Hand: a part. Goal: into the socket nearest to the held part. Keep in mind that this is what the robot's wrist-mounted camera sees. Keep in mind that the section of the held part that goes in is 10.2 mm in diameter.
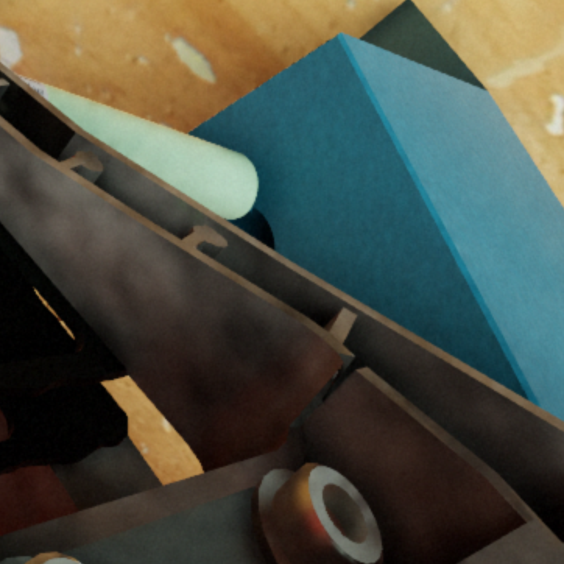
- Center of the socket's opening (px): (242, 244)
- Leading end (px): (239, 187)
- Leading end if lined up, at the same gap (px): (233, 243)
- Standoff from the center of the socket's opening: 2.1 mm
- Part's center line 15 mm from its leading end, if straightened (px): (171, 175)
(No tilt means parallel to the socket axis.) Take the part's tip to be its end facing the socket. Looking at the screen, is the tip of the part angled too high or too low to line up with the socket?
Too low
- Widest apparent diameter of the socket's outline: 83 px
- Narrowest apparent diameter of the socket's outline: 61 px
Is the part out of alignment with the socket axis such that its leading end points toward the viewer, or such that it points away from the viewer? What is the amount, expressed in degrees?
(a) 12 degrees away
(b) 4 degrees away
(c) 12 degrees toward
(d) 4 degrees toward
c
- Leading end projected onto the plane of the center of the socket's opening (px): (247, 189)
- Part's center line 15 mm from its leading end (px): (156, 161)
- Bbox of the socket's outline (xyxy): [212, 203, 274, 286]
